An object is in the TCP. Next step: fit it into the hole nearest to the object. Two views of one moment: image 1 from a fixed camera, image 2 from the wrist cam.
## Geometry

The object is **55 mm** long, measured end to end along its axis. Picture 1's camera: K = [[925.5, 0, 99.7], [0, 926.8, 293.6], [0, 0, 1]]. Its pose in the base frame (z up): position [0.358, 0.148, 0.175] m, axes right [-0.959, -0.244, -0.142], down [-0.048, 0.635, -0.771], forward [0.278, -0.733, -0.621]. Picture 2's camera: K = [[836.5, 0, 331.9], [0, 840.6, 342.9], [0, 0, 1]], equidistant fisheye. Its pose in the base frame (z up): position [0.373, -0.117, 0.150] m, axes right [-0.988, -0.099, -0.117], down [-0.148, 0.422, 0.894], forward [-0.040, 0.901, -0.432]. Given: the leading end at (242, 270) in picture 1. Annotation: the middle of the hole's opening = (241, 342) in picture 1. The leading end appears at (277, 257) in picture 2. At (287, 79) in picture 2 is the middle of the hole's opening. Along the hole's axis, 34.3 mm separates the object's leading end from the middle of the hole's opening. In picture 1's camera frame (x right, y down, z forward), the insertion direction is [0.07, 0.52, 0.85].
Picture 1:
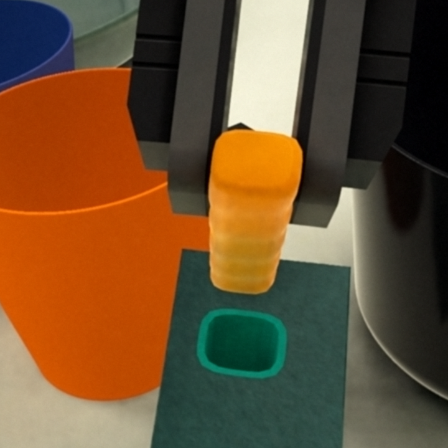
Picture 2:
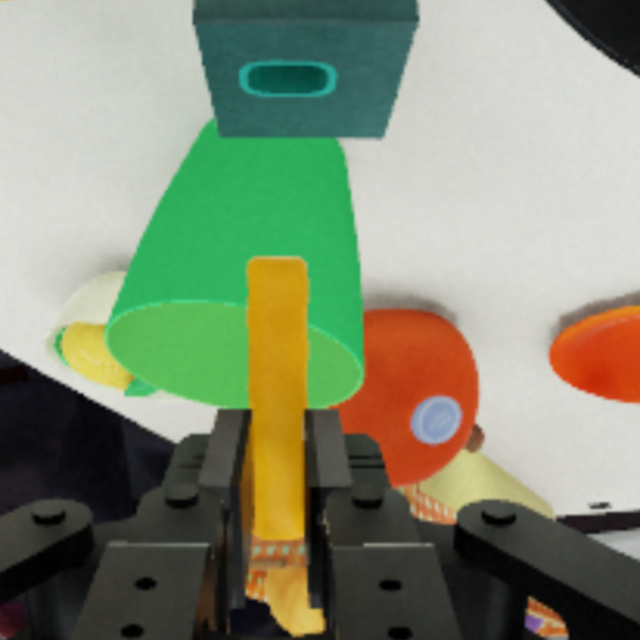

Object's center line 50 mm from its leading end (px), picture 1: (253, 173)
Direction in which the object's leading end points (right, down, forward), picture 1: [0.12, 0.23, 0.97]
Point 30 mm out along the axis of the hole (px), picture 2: (286, 230)
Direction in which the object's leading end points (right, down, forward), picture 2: [0.01, -0.98, -0.20]
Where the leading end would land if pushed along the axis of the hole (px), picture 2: (279, 88)
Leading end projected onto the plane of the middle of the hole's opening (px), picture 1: (232, 358)

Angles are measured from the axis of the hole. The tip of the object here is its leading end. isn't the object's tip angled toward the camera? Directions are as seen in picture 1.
no

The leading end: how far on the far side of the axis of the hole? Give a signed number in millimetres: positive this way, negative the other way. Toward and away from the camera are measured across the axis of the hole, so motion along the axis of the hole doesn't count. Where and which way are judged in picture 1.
-4

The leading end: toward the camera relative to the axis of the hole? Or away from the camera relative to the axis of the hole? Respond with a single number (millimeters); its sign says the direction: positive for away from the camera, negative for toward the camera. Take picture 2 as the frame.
4
